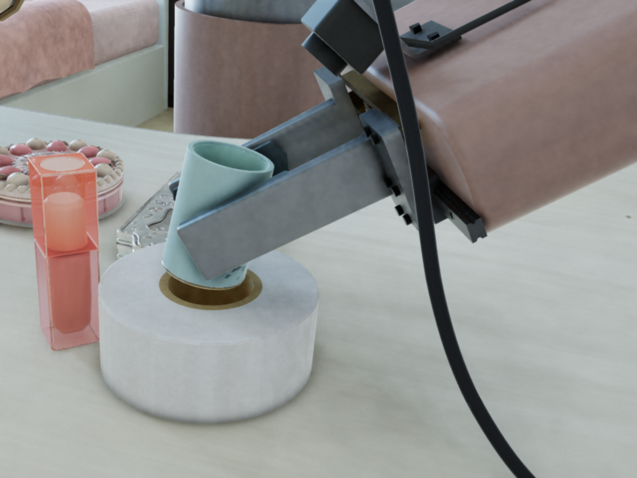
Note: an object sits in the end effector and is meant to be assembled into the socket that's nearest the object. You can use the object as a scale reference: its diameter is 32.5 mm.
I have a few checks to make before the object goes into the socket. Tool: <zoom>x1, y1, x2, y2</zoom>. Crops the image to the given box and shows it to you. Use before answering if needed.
<zoom>90, 50, 350, 310</zoom>
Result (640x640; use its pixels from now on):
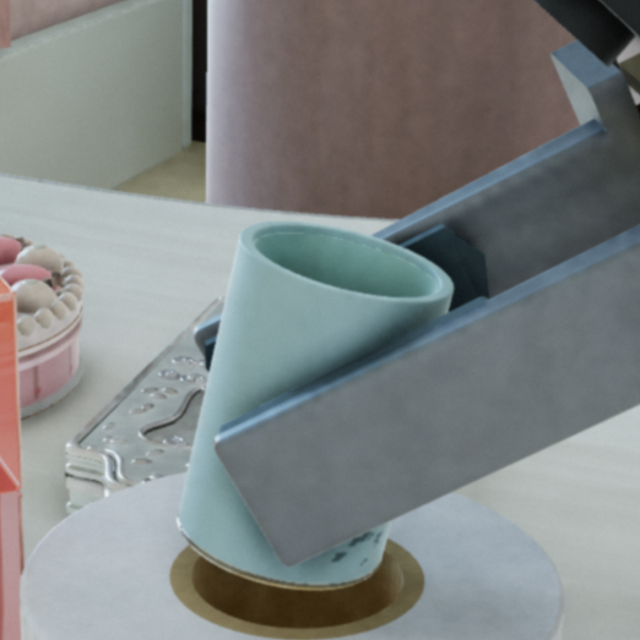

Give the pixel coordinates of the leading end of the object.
(279, 542)

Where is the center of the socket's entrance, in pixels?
(298, 575)

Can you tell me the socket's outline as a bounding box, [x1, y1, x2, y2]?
[192, 527, 403, 628]

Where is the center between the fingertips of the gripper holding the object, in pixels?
(240, 441)

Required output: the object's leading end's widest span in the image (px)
209 px

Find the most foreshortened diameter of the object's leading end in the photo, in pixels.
90 px

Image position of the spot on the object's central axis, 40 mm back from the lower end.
(336, 307)

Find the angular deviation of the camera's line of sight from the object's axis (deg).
64°

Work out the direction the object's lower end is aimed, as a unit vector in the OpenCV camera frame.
[-0.27, 0.89, 0.36]

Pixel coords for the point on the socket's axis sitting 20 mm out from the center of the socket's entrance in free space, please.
(302, 461)

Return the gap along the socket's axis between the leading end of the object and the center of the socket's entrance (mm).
6 mm

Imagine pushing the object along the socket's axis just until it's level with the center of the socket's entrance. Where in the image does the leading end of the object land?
(278, 575)

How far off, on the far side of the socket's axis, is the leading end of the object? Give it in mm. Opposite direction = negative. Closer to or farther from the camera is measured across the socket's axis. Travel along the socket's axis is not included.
0

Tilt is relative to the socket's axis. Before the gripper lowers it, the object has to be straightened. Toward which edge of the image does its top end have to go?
Left

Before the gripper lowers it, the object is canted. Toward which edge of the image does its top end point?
Right

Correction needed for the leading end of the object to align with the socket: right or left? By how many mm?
right, 3 mm

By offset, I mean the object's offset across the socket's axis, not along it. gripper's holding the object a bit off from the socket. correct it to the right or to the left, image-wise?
to the right

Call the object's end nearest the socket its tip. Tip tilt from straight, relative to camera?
2° toward the camera.

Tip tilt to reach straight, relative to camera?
2° away from the camera.
